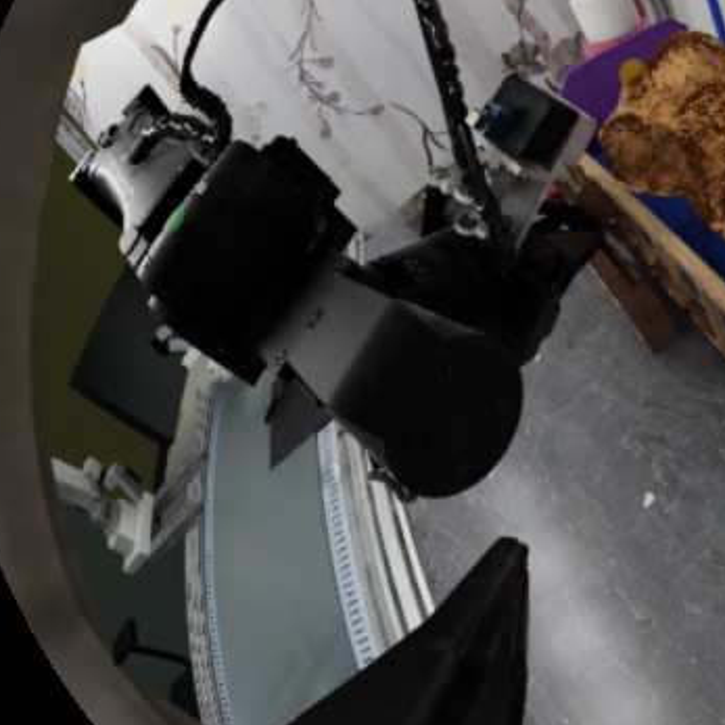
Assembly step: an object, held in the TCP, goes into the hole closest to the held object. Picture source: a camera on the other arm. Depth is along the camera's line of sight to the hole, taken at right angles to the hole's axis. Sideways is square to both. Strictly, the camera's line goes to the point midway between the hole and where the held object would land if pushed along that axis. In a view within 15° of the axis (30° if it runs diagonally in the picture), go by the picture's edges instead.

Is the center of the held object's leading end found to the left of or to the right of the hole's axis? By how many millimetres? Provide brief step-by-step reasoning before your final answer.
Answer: Leading end at (612,242), hole at (616,261)
Gap along the axis ≈ 26.5 mm
Pushed straight in, it lands at (623,261)
Its miss has a component of 5.9 px right
Scale that way ≈ 1.13 px/mm
Offset = 5.9 / 1.13 = 5.2 mm
Answer: right, 5.2 mm
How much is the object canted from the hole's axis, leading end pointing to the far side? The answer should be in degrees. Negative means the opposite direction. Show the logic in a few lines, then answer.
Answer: If it were straight, the object would be seen about 49° from end-on
It's seen about 20° from end-on
Its tail end leans 49 - 20 = 29° to the near side, so its leading end points to the far side
Answer: 29
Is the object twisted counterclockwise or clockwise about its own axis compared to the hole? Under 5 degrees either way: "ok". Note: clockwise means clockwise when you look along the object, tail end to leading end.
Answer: counterclockwise
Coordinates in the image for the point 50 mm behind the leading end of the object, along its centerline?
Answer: (599,224)
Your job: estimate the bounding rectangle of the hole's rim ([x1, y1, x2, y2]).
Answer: [596, 239, 639, 287]
